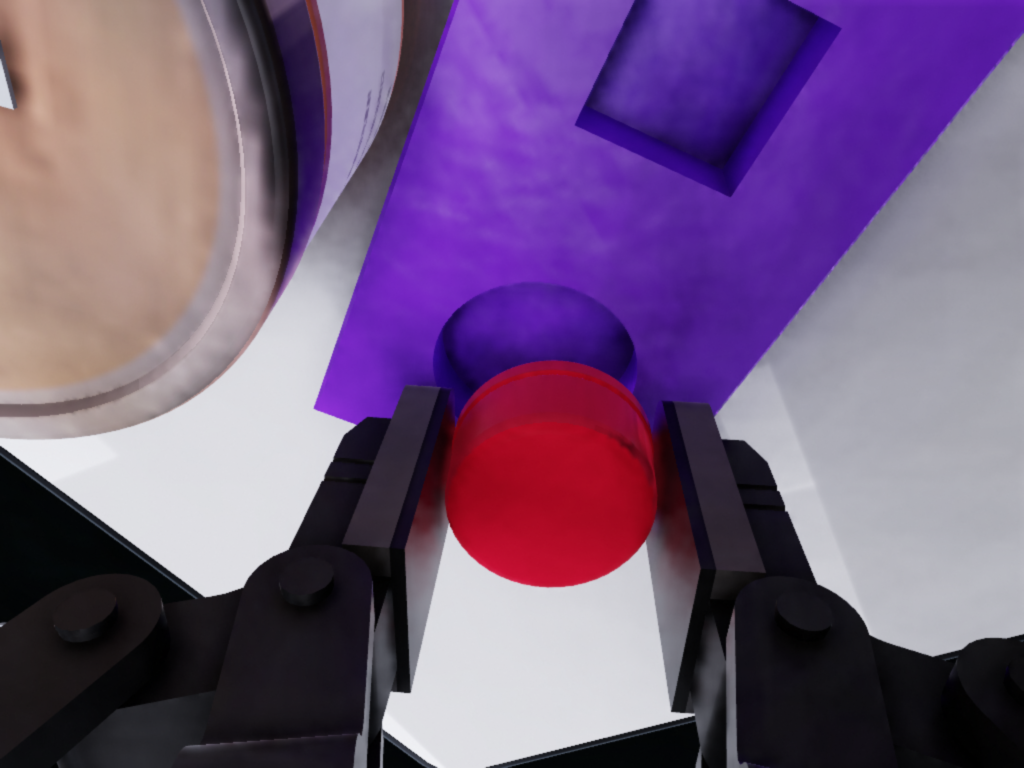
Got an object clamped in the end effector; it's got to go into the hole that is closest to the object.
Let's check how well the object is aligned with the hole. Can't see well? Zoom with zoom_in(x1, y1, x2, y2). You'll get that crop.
zoom_in(380, 170, 760, 550)
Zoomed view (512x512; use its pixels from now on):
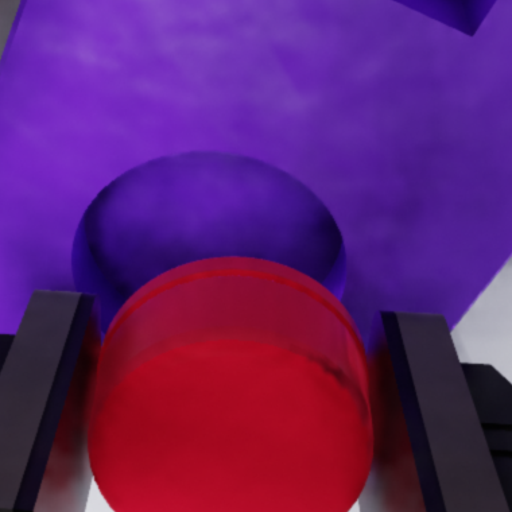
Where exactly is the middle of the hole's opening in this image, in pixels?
(207, 272)
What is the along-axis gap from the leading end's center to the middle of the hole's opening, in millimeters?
11.8 mm
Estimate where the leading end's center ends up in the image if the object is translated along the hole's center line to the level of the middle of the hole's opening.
(236, 309)
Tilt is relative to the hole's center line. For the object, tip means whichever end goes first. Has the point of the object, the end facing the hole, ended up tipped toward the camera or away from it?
Away from it
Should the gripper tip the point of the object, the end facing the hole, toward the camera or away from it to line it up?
Toward the camera
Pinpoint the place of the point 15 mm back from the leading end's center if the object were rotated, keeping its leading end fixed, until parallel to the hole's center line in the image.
(223, 477)
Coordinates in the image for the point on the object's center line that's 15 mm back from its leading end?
(227, 461)
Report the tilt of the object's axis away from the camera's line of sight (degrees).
34 degrees
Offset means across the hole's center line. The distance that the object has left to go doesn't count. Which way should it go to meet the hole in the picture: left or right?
Left
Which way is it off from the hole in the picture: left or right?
Right
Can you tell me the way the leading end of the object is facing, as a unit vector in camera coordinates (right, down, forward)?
[0.07, -0.49, 0.87]
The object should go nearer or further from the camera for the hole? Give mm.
Nearer, 5.2 mm.
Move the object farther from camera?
No
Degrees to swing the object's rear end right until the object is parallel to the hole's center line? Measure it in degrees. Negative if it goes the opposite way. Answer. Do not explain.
-1
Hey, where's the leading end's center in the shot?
(231, 376)
